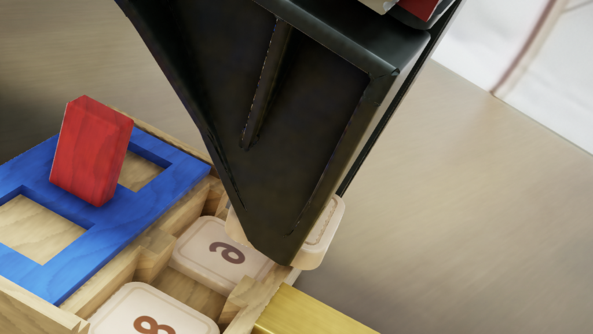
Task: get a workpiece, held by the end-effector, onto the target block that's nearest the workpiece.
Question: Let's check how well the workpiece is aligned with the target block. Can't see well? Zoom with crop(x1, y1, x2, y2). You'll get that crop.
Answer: crop(60, 14, 380, 334)
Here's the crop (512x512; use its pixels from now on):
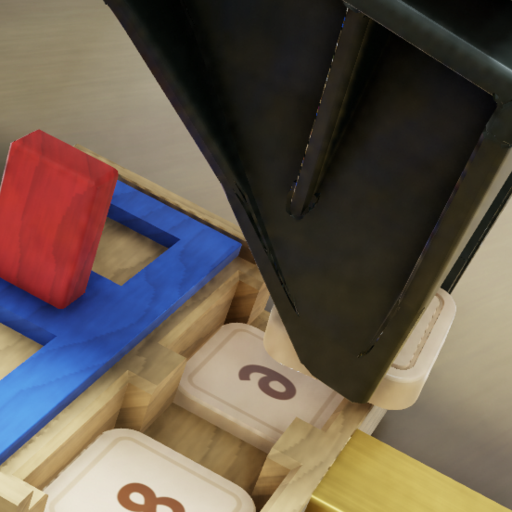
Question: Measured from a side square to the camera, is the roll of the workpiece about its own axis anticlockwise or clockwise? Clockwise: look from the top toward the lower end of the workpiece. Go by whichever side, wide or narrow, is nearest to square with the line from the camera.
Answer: clockwise
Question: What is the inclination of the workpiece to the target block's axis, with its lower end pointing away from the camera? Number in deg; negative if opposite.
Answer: 8.2
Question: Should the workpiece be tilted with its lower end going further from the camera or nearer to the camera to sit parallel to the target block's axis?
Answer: nearer
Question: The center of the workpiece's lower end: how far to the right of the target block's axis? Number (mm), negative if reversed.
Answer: 12
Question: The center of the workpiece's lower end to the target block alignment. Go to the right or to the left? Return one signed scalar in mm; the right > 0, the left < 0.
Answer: -12
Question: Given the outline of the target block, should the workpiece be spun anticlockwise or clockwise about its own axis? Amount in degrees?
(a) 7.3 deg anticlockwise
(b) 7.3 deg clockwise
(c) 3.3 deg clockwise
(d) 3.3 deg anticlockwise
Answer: c
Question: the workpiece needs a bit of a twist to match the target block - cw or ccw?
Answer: cw
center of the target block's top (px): [267, 381]
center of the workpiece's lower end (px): [356, 339]
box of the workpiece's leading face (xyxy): [252, 265, 452, 421]
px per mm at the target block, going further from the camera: 3.3
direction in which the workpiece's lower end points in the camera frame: [-0.25, 0.77, 0.59]
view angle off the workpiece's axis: 49.6 deg
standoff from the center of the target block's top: 15 mm
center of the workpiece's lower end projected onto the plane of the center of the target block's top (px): [329, 402]
